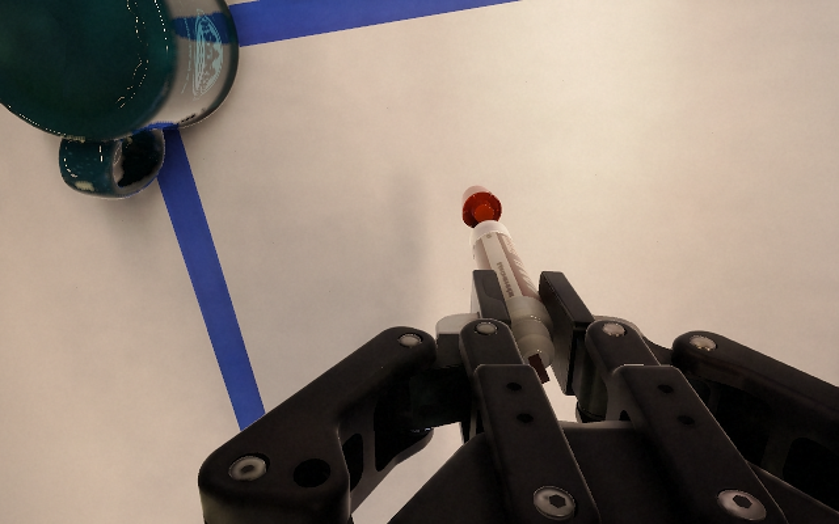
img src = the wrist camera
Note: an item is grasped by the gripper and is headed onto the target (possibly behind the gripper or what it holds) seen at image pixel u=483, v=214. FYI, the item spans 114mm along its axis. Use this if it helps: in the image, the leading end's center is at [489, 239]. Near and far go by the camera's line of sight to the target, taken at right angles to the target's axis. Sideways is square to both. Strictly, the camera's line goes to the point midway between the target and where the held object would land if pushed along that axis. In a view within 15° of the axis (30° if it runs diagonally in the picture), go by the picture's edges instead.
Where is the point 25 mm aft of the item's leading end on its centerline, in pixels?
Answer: [496, 258]
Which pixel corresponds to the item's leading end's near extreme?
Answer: [481, 222]
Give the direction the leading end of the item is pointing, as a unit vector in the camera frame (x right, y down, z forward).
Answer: [0.00, -0.35, 0.94]
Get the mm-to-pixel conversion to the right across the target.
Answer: 2.2
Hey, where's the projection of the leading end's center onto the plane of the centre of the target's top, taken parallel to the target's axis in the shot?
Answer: [486, 233]
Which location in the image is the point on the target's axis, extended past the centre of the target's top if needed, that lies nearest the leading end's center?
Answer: [486, 219]
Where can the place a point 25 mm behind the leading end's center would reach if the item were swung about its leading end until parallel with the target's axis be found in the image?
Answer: [498, 258]
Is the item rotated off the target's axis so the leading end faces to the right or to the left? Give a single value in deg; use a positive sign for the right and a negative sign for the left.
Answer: 1
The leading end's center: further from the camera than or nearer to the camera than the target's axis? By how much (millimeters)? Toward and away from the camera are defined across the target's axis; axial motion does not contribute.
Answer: 9.0 mm further
